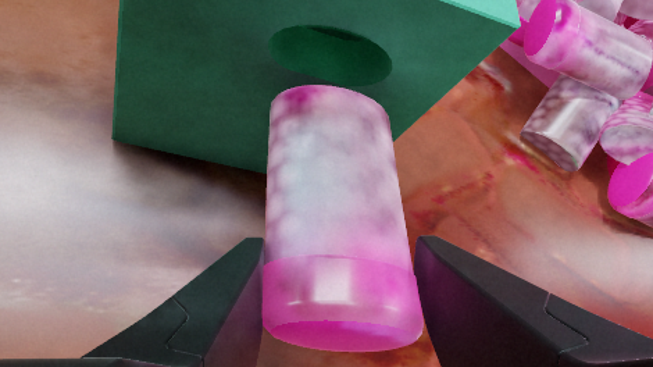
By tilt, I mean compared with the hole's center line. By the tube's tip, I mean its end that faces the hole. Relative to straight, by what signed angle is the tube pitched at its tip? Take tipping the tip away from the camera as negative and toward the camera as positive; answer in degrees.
-7°

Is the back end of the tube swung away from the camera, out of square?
No

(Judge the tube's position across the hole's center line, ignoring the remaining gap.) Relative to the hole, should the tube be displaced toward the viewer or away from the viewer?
Toward the viewer

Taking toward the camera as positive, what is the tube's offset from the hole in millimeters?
-9 mm

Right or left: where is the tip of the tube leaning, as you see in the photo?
left
